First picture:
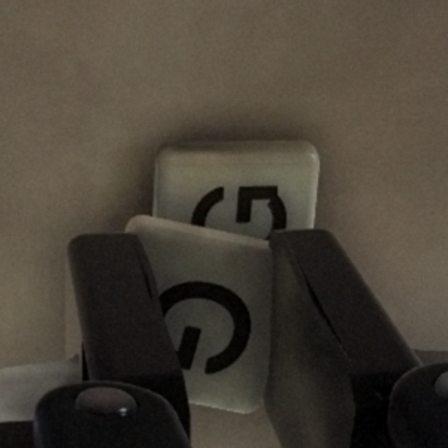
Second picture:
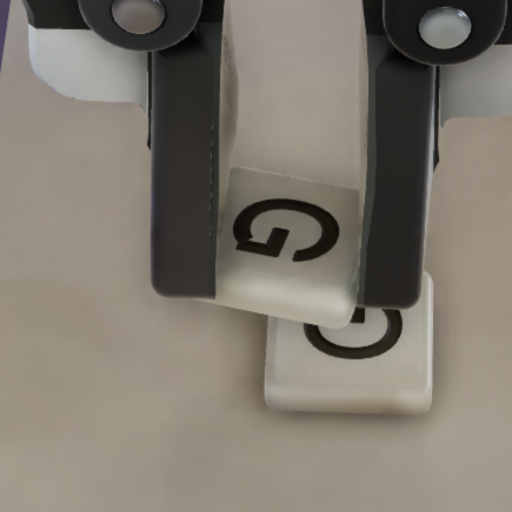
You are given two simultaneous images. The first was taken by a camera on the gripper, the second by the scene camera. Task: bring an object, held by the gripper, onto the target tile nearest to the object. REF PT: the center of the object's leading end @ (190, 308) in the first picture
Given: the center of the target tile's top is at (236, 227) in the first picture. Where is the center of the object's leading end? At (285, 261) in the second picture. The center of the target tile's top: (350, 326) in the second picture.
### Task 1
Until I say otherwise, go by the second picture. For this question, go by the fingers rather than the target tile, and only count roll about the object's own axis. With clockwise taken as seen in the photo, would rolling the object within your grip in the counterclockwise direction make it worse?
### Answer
No
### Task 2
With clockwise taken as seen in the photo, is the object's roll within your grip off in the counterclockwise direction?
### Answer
No
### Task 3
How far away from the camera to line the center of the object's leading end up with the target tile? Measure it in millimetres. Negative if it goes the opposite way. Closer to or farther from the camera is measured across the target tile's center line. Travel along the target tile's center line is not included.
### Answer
2
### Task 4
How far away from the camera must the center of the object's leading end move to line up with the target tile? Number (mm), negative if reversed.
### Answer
2
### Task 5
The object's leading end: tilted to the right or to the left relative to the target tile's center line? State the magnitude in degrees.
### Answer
left, 1 deg
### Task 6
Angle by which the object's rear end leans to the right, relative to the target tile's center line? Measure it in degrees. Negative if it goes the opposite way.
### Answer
1
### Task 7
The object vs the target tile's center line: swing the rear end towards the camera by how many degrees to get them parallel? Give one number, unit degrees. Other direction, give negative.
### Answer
10
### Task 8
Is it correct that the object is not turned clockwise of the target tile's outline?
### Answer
No
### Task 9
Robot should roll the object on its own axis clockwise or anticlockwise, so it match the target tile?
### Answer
anticlockwise
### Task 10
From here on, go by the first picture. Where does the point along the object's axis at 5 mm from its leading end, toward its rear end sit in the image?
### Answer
(198, 323)
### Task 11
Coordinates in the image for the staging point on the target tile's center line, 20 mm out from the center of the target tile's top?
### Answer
(265, 309)
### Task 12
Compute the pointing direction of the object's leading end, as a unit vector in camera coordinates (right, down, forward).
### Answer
[-0.03, -0.30, 0.95]
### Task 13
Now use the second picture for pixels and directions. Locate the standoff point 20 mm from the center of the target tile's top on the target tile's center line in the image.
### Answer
(352, 214)
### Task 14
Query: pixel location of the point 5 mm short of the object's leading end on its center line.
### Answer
(286, 227)
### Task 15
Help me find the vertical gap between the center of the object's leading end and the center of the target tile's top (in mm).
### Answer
15 mm
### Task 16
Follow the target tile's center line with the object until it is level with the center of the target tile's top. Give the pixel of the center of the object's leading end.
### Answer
(285, 342)
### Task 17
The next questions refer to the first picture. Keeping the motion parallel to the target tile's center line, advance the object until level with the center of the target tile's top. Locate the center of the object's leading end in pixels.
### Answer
(173, 248)
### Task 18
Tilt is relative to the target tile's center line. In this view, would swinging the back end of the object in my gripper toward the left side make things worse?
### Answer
No
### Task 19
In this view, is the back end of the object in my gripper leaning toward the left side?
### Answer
No
